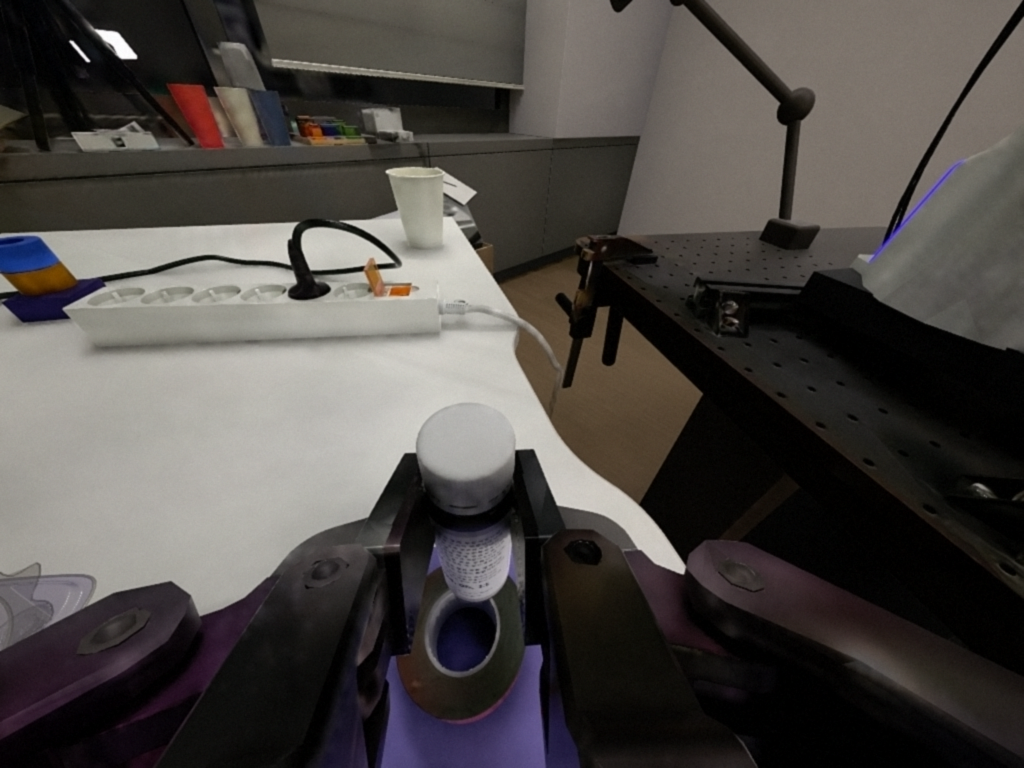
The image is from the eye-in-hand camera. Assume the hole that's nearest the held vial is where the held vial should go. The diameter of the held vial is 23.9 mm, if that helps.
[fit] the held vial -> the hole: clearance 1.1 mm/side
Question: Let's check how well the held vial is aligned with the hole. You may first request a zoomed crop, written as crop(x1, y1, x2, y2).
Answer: crop(380, 370, 710, 700)
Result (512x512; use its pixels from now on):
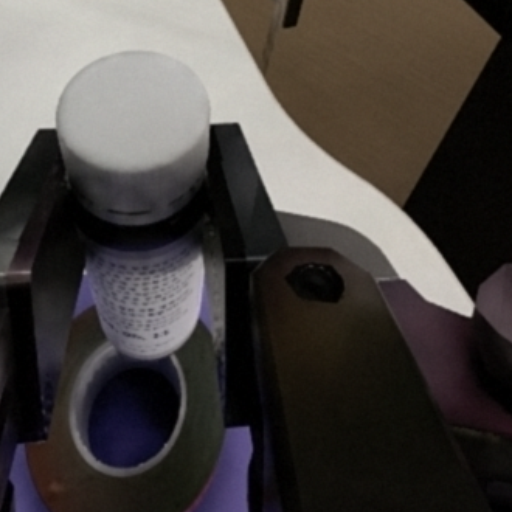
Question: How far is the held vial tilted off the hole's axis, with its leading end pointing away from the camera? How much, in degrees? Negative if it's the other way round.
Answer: 2
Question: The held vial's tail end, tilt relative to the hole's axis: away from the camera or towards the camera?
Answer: towards
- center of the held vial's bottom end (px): [150, 305]
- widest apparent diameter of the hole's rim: 129 px
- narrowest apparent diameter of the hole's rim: 104 px
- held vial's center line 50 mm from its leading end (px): [142, 204]
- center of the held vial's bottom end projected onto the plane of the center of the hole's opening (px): [153, 343]
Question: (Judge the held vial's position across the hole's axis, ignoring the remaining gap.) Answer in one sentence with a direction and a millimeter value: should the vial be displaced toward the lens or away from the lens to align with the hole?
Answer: It should be displaced 10.6 mm toward the lens.
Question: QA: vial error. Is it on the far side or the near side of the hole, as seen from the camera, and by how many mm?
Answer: Far side, 10.6 mm
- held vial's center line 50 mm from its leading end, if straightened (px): [141, 195]
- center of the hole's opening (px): [128, 398]
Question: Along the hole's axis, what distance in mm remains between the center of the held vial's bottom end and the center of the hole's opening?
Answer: Unclear when looking along the axis: probably 13 to 30 mm. A look from the side would help.
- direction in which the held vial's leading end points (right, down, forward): [-0.04, 0.74, 0.67]
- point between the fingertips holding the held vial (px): [142, 177]
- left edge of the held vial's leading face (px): [101, 319]
